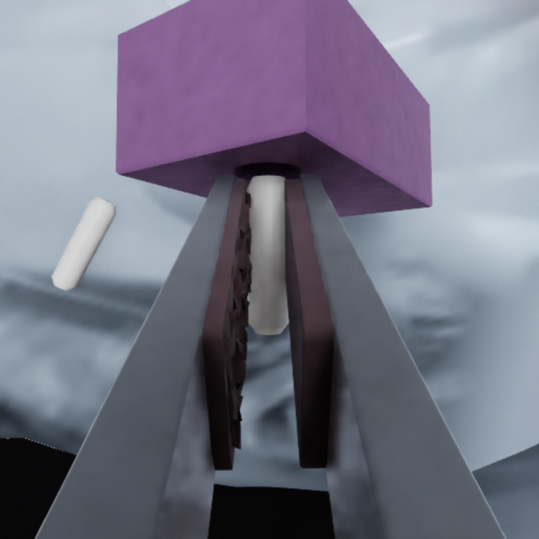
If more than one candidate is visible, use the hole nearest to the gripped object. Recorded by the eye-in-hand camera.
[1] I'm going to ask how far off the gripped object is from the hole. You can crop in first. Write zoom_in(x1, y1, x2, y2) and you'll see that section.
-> zoom_in(160, 130, 380, 350)
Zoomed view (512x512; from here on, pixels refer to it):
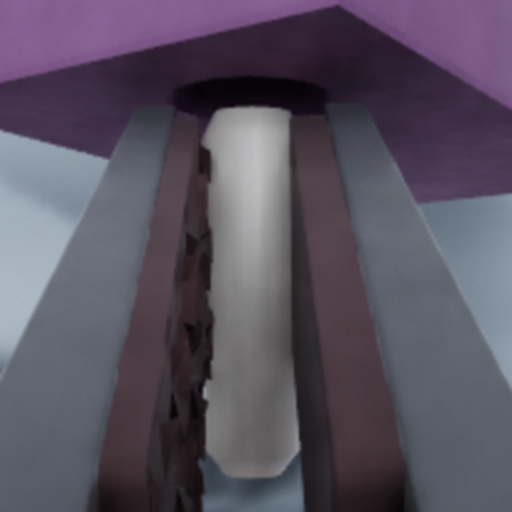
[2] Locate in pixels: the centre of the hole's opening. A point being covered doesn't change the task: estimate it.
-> (250, 100)
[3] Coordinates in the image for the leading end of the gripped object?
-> (252, 106)
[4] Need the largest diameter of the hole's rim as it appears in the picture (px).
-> 168
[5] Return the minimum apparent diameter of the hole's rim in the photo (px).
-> 46
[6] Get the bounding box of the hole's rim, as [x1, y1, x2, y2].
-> [166, 76, 334, 121]
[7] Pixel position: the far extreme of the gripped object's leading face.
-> (252, 113)
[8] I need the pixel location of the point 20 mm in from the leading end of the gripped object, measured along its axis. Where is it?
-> (252, 332)
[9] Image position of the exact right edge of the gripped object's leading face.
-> (296, 106)
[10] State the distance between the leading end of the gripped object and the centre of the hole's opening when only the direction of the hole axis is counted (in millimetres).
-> 1
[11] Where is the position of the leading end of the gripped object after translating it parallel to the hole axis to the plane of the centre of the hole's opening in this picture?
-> (252, 100)
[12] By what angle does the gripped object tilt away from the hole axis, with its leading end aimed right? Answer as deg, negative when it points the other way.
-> 0
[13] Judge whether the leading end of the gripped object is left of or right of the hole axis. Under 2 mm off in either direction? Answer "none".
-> none
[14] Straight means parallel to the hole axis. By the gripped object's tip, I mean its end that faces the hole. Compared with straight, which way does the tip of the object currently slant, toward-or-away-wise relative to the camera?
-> Toward the camera
